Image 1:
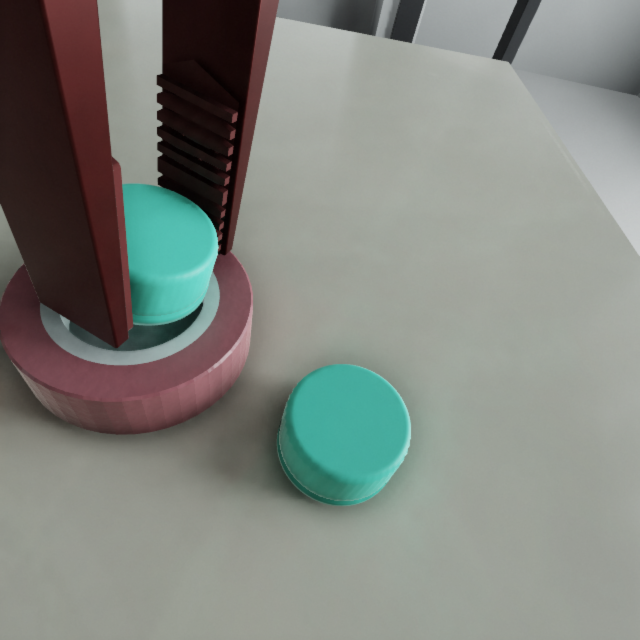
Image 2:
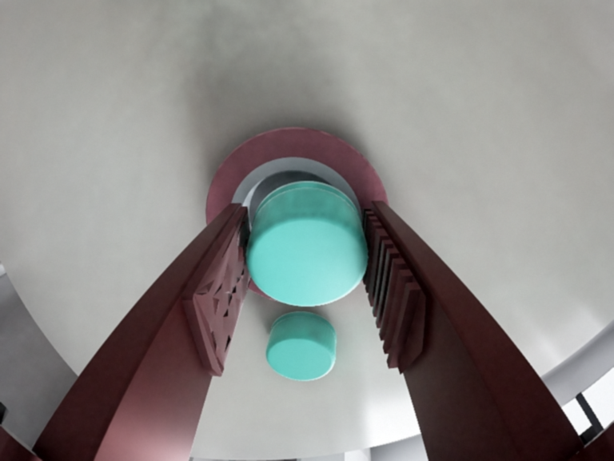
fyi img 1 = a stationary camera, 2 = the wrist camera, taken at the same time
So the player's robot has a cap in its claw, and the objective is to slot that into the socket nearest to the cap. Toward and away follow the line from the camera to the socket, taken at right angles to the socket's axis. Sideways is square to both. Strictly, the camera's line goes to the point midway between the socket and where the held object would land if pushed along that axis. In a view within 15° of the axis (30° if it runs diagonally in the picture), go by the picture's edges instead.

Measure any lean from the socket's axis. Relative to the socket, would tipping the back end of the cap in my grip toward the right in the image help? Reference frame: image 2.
No

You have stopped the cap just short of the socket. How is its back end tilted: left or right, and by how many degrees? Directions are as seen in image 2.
Right, 9°

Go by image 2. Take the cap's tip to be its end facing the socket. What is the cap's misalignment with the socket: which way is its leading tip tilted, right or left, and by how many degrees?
Left, 9 degrees

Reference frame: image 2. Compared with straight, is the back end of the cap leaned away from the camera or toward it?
Away from the camera

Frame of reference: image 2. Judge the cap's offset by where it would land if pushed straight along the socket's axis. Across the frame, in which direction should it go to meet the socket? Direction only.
left

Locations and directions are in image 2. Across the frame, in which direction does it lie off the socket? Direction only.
right
